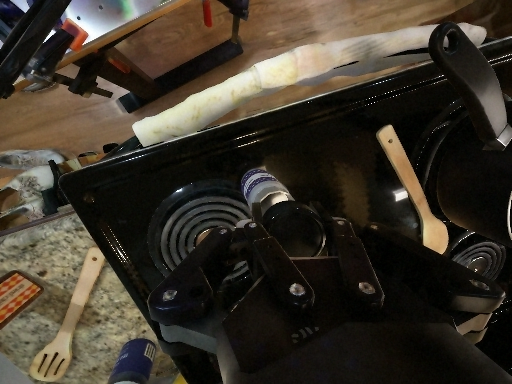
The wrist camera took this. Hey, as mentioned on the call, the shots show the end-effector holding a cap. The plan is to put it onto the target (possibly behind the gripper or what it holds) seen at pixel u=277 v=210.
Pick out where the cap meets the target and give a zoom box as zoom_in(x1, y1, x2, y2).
zoom_in(240, 170, 340, 270)
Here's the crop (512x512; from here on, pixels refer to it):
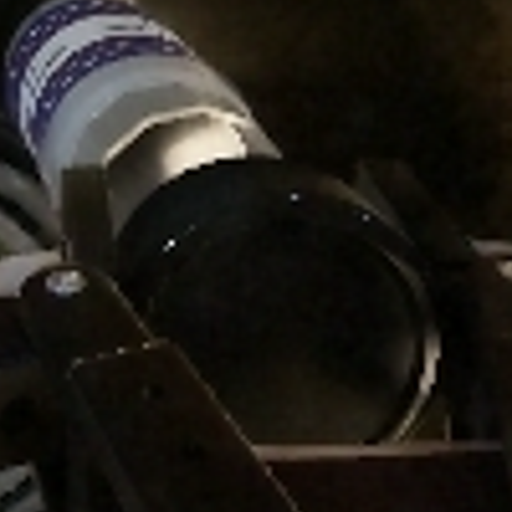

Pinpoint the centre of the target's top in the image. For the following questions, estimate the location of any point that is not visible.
(189, 209)

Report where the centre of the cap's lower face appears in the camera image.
(248, 293)

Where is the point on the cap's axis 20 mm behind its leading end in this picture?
(278, 352)

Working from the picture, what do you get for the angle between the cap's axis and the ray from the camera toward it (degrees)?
25°

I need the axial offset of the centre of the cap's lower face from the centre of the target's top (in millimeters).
30.5 mm

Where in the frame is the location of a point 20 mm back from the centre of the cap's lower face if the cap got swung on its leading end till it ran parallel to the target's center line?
(298, 360)

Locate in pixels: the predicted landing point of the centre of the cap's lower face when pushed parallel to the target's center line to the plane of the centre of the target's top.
(191, 219)

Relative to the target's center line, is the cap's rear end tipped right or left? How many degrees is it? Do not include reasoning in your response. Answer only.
left, 8°

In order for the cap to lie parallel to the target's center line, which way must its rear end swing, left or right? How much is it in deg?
right, 8°

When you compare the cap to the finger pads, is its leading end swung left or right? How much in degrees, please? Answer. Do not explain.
0°

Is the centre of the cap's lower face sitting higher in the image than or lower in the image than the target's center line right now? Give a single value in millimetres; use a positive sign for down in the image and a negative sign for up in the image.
1.9
